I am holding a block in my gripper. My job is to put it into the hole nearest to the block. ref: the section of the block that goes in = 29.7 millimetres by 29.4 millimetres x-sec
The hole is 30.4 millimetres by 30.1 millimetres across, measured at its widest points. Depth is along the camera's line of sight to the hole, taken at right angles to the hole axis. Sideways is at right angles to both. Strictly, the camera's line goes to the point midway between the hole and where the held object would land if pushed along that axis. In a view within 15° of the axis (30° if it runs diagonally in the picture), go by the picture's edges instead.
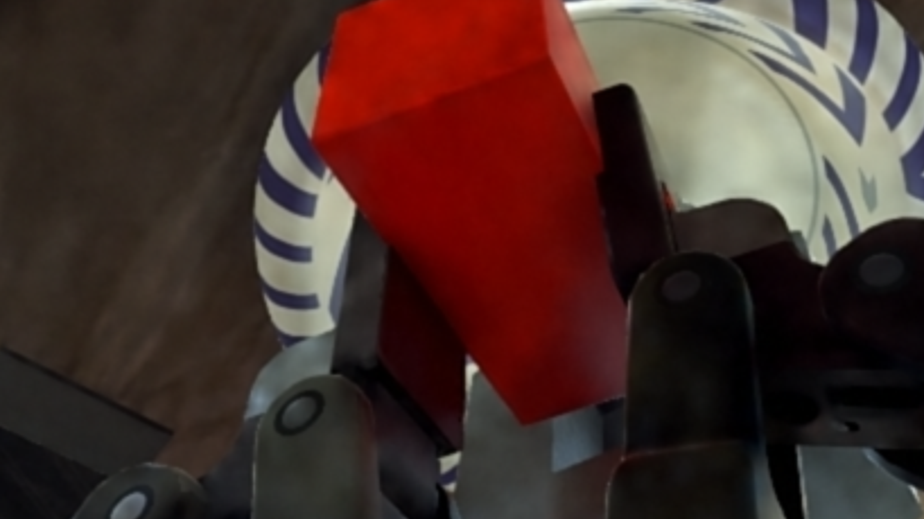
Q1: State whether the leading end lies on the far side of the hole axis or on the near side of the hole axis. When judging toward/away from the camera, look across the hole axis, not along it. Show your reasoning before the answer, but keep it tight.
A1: Leading end at [600, 332], hole at [631, 375]
Gap along the axis ≈ 9.4 mm
Pushed straight in, it lands at [627, 370]
Its miss has a component of 6.3 px to the far side
Scale that way ≈ 3.53 px/mm
Offset = 6.3 / 3.53 = 1.8 mm
=> far side

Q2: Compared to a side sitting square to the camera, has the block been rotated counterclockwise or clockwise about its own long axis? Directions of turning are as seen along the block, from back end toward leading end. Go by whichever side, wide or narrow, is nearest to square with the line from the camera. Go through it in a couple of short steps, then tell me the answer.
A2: Across its leading end, its midline runs from [517, 358] to [686, 305]
Square to the camera, that would run from [521, 377] to [678, 287]
So it's rolled about 17° clockwise
=> clockwise

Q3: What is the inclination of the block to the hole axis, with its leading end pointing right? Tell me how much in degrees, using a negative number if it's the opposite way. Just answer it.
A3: -4

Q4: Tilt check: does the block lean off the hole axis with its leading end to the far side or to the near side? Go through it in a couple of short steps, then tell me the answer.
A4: If it were straight, the block would be seen about 57° from end-on
It's seen about 44° from end-on
Its back end leans 57 - 44 = 13° to the near side, so its leading end points to the far side
=> far side

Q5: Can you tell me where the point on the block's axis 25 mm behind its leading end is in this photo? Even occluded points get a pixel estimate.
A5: [541, 228]

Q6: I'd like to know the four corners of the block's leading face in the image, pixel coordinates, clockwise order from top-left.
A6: [515, 296], [672, 244], [701, 375], [519, 430]

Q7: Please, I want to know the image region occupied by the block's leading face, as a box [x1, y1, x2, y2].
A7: [515, 244, 701, 430]

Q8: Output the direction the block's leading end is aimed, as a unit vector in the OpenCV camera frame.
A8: [0.33, 0.67, 0.67]

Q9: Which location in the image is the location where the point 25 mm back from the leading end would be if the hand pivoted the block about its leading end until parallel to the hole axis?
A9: [520, 218]

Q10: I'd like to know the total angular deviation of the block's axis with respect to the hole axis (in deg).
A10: 13°
